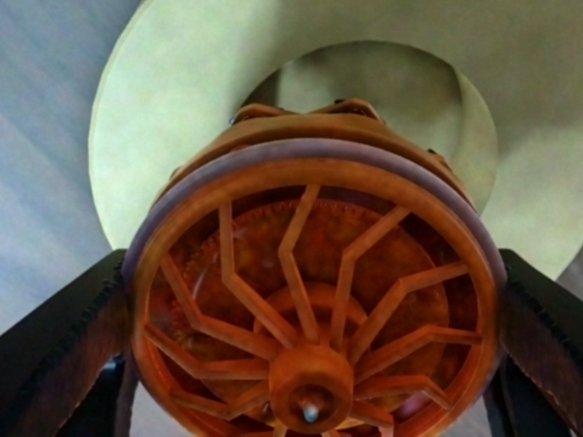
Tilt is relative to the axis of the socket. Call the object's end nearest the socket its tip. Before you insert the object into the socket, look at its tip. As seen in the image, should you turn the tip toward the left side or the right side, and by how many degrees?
The left side, 5 degrees

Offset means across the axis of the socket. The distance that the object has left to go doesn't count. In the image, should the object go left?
No

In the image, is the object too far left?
Yes

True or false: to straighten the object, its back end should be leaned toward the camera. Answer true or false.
false
